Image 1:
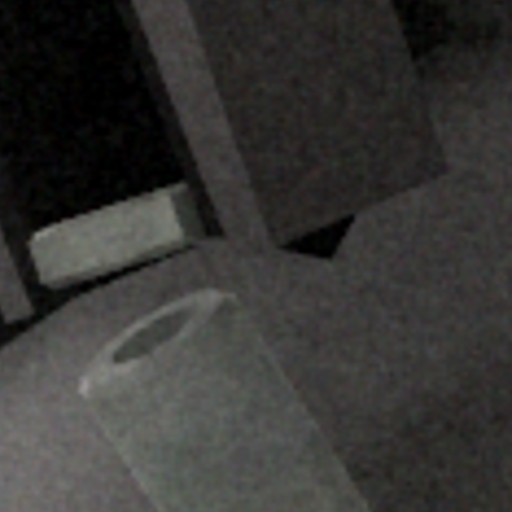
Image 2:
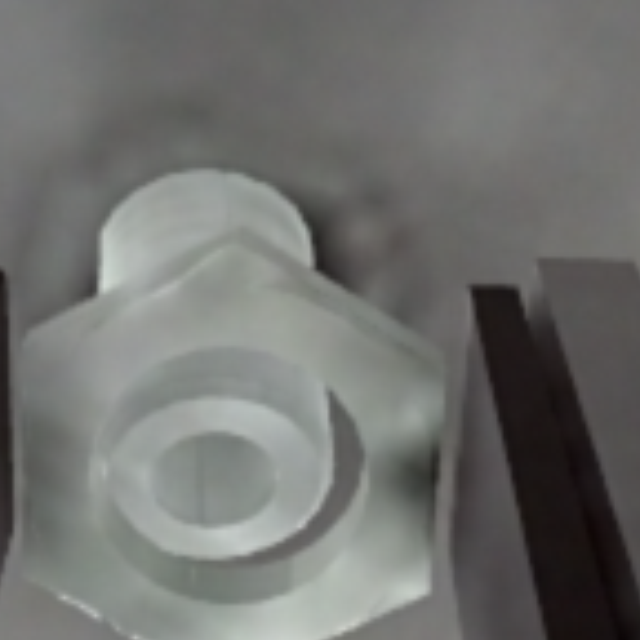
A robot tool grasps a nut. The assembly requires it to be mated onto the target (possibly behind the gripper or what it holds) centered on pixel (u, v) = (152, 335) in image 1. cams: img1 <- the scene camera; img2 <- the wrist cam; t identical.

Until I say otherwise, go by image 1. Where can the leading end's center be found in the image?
x=184, y=248
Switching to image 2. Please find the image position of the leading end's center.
x=232, y=446
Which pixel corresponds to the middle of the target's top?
x=214, y=481
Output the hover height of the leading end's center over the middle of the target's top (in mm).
3.1 mm
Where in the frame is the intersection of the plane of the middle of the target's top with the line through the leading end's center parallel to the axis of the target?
x=229, y=400
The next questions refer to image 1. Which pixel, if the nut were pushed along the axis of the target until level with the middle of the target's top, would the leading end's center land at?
x=210, y=290
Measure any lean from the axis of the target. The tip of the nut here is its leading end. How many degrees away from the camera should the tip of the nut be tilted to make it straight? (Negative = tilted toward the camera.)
14°
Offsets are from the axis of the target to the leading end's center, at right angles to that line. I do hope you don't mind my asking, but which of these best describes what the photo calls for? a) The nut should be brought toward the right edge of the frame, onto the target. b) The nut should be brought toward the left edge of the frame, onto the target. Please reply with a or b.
b
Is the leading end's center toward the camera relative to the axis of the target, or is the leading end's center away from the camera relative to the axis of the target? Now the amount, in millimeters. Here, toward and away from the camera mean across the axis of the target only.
away, 1.8 mm
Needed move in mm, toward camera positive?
1.8 mm
